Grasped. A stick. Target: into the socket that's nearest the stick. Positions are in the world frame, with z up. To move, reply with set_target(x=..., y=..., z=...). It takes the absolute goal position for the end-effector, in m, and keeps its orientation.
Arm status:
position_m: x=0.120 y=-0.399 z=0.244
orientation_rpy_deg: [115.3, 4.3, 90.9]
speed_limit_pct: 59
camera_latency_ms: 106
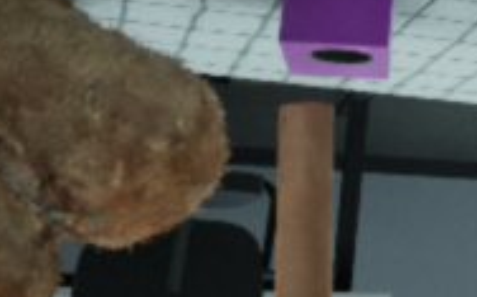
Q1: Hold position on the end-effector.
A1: set_target(x=0.120, y=-0.399, z=0.244)
